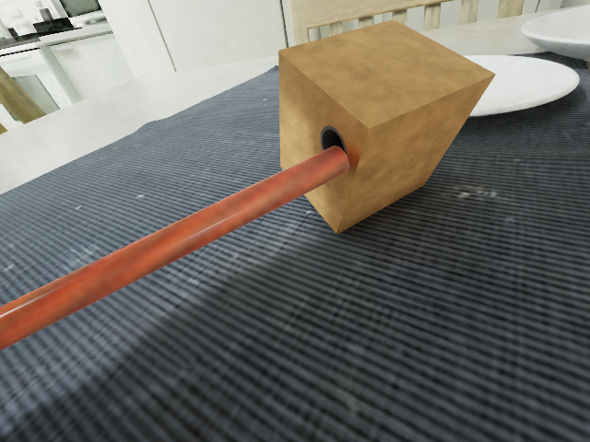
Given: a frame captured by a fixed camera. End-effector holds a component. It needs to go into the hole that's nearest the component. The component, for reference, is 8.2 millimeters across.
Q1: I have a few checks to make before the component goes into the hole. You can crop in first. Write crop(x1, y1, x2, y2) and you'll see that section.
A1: crop(270, 80, 420, 230)
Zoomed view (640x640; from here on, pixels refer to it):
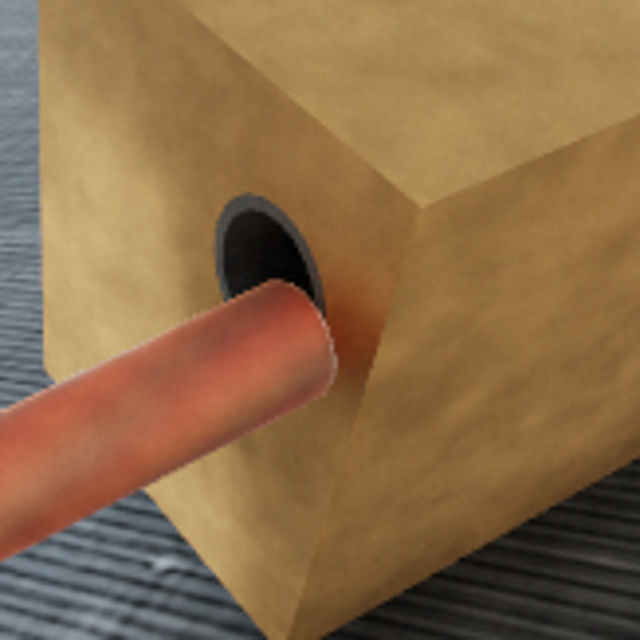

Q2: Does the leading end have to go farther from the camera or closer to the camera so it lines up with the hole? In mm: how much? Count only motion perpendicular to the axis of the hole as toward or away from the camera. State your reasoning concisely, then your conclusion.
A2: Leading end at (299, 336), hole at (267, 285)
Gap along the axis ≈ 2.7 mm
Pushed straight in, it lands at (331, 322)
Its miss has a component of 46.4 px closer to the camera
Scale that way ≈ 8.22 px/mm
Offset = 46.4 / 8.22 = 5.6 mm
So: Farther, 5.6 mm

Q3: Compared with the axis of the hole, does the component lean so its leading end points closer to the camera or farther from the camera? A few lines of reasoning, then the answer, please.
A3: If it were straight, the component would be seen about 57° from end-on
It's seen about 63° from end-on
Its tail end leans 63 - 57 = 6° farther from the camera, so its leading end points closer to the camera
So: Closer

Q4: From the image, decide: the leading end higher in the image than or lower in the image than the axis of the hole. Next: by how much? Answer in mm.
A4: Lower, 4.1 mm

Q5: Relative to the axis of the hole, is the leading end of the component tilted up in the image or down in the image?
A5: Up

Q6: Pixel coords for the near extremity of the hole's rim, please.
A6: (306, 265)

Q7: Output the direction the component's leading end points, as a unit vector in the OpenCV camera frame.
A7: [0.86, -0.46, 0.22]

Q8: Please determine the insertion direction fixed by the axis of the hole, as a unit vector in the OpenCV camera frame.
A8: [0.84, -0.43, 0.32]

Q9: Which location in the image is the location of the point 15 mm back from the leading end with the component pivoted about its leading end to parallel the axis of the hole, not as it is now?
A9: (108, 424)

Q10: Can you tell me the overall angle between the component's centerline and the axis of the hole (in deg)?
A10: 6 deg
